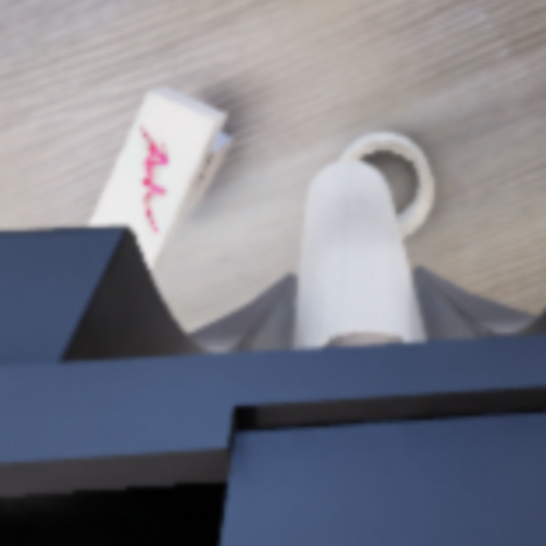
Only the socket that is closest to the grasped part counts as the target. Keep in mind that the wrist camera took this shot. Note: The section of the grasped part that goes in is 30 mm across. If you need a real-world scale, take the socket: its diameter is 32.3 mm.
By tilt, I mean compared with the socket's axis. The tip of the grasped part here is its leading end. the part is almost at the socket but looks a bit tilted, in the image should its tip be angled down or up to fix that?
its tip should be angled down.

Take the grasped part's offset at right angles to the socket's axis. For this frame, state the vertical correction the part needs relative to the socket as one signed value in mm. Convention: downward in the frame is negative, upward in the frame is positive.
-6.2 mm

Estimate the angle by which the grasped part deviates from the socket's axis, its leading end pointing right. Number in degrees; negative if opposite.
-4

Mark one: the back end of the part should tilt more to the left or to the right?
left

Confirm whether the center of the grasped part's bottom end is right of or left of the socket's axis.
left

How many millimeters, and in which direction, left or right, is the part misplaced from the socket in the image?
12.7 mm, left

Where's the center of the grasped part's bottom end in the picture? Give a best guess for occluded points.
(349, 201)

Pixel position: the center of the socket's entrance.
(383, 189)

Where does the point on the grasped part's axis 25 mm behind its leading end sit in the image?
(351, 236)

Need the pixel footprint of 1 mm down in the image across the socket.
2.4

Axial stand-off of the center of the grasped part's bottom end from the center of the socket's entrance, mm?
Unclear at this size: about 17 to 43 mm. A closer look would help.

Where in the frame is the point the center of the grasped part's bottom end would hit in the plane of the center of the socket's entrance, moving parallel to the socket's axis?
(352, 174)
